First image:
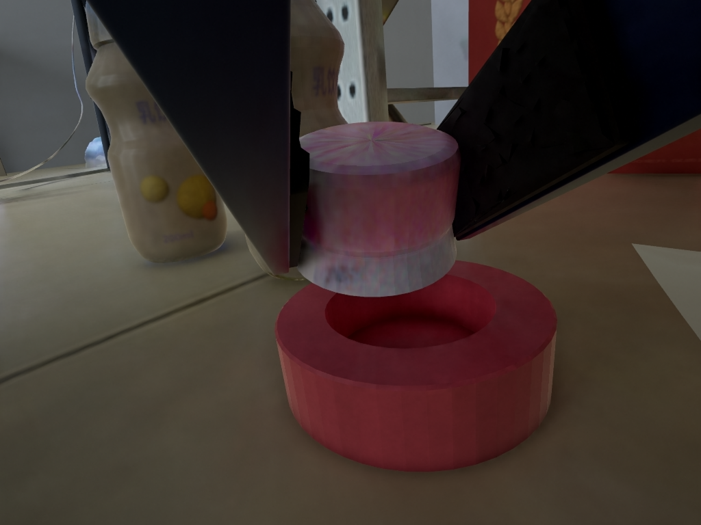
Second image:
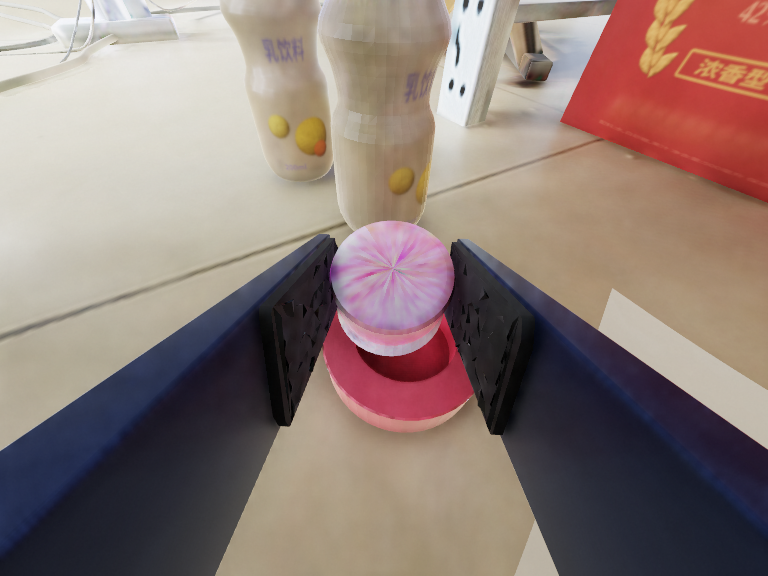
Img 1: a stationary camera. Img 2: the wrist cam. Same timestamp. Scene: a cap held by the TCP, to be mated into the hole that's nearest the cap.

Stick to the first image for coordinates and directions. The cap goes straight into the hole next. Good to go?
Not yet. Swing the cap's rear end 4° left and 14° away from the camera, pivoting on its bottom. Shift the cap 0.007 m right. Then guide it straight in.

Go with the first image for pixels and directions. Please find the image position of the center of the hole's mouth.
[407, 302]

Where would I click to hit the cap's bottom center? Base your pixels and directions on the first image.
[373, 246]

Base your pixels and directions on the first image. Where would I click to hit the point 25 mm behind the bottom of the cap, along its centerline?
[371, 141]

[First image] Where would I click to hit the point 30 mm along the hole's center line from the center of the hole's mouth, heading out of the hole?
[399, 182]

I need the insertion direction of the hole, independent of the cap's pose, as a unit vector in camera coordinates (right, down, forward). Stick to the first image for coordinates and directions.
[0.11, 0.94, 0.33]

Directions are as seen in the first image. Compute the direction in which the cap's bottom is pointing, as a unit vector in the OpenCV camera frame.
[0.05, 0.83, 0.55]

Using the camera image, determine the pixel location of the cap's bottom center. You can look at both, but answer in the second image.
[390, 302]

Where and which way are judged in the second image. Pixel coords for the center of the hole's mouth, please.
[405, 330]

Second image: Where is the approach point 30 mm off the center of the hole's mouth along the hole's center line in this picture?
[413, 282]

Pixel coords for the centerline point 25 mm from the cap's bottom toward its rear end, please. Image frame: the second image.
[393, 268]

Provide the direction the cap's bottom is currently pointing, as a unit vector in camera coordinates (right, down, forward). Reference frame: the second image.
[-0.01, 0.42, 0.91]

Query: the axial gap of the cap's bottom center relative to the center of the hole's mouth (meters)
0.015 m

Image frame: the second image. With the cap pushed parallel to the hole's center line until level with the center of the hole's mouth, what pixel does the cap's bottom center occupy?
[388, 324]

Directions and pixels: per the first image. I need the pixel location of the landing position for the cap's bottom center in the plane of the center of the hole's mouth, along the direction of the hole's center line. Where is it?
[378, 303]

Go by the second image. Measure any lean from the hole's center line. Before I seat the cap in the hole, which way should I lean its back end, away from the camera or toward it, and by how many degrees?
Away from the camera, by 14 degrees.

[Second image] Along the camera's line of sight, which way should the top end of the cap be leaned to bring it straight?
Away from the camera

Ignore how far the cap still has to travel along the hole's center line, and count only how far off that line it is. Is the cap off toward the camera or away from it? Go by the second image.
away

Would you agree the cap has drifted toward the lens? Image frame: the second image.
No
